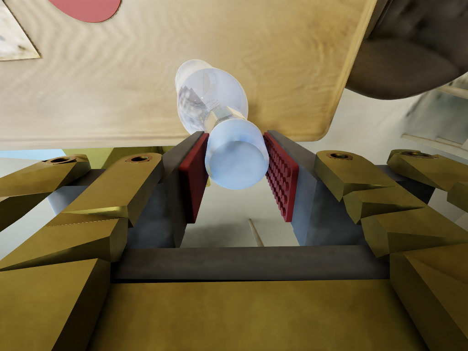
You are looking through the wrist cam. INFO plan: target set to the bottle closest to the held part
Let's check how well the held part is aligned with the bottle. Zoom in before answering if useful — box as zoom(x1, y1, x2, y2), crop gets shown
zoom(190, 110, 290, 210)
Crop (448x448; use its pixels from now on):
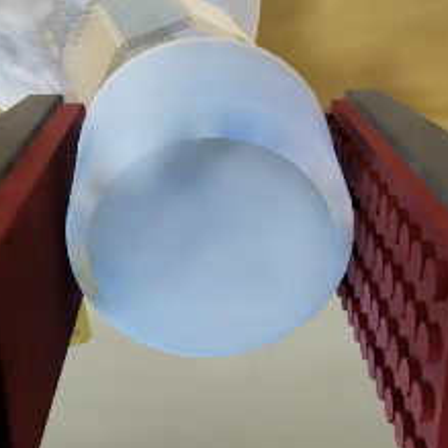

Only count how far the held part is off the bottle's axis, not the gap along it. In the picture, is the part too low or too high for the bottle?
It's too low in the picture.

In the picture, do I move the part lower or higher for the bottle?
Move it higher in the picture.

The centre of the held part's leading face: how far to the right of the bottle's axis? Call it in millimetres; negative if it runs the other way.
0.1

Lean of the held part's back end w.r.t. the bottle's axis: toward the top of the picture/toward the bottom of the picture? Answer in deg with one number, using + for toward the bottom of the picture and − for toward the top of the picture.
1

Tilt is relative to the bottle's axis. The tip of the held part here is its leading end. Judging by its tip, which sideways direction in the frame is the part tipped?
Right

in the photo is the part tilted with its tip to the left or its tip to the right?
right

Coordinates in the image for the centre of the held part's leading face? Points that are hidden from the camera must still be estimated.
(204, 158)

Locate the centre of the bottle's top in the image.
(184, 114)

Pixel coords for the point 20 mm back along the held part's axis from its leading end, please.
(210, 240)

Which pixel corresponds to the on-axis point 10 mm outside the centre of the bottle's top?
(202, 144)

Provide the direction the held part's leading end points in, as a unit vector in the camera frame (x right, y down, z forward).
[-0.02, -0.58, 0.81]

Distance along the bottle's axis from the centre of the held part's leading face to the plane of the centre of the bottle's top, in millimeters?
10.2 mm

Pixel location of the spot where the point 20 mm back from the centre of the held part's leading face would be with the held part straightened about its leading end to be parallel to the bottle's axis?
(252, 235)

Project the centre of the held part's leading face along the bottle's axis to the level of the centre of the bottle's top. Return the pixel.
(185, 127)

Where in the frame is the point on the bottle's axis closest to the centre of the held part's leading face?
(203, 145)
